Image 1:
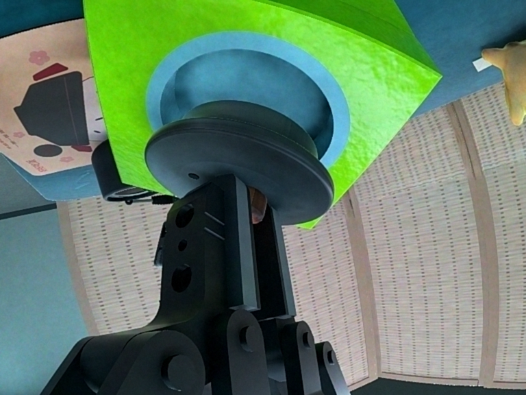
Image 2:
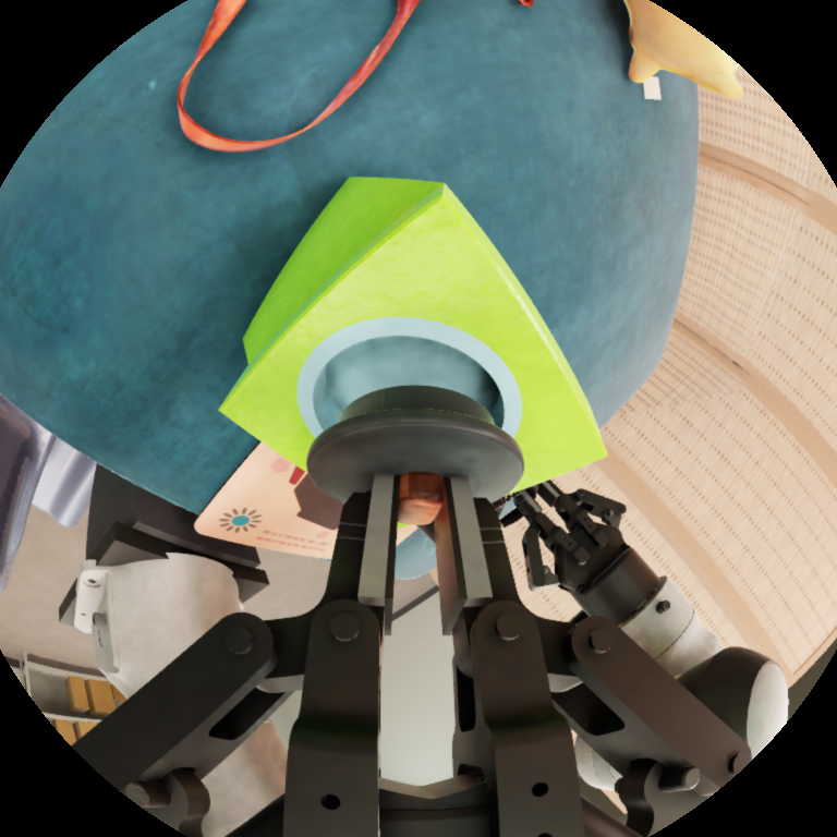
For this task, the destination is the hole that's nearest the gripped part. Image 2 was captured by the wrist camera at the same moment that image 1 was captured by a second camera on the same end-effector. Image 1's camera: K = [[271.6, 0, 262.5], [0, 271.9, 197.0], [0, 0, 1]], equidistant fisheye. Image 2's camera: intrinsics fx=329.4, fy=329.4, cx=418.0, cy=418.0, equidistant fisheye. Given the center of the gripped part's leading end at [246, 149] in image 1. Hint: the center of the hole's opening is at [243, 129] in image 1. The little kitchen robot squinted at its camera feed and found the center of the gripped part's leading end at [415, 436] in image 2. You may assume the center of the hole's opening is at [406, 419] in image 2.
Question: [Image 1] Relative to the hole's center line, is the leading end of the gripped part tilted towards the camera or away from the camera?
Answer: towards
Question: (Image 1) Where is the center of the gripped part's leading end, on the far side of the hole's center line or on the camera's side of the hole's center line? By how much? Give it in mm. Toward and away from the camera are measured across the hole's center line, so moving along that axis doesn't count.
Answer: 2 mm to the far side
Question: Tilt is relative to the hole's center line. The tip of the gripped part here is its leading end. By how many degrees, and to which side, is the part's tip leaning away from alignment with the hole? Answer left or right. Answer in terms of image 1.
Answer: 3 degrees, right
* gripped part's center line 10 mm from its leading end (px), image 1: [239, 174]
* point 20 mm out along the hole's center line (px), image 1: [232, 173]
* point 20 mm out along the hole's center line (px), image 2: [398, 469]
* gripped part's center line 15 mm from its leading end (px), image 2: [415, 480]
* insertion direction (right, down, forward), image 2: [0.08, -0.71, 0.69]
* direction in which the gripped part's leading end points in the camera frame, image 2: [0.01, -0.82, 0.58]
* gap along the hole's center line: 7 mm
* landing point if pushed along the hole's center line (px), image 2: [417, 420]
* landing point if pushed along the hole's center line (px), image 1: [249, 135]
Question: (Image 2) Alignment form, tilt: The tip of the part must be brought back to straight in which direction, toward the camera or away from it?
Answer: The tip must be brought back 8° away from the camera.
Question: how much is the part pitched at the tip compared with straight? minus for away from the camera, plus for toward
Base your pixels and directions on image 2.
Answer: +8°
